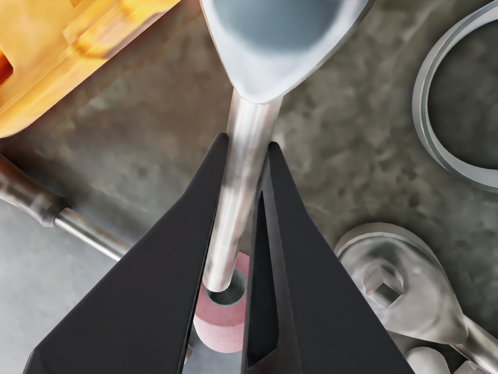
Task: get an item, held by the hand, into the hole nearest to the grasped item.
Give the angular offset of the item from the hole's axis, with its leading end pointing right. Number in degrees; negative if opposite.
-11

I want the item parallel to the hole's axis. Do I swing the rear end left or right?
Left

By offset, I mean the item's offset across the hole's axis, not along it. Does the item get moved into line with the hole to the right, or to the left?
right

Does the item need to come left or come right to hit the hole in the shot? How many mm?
Right, 4.1 mm

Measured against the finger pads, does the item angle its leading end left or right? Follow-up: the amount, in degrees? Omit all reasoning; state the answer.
0°

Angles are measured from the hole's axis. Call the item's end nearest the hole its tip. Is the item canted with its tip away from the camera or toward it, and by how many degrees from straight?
Tip toward the camera, 5°

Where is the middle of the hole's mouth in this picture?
(225, 285)

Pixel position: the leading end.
(216, 281)

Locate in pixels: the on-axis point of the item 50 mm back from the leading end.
(233, 206)

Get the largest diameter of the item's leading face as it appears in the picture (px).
28 px

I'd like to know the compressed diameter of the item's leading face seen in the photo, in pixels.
24 px

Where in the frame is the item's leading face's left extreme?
(202, 281)

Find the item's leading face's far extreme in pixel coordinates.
(214, 269)

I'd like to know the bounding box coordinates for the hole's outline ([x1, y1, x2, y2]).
[206, 267, 245, 304]

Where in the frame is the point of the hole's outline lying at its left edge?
(205, 288)

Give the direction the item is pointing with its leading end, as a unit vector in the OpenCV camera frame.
[-0.18, 0.71, 0.68]

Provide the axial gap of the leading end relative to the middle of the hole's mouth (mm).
3.8 mm

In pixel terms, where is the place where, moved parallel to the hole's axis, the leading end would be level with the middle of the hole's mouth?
(216, 284)

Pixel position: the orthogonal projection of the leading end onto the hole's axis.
(225, 281)

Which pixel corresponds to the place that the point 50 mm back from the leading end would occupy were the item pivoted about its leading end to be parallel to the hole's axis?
(207, 218)

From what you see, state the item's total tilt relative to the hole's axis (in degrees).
12°
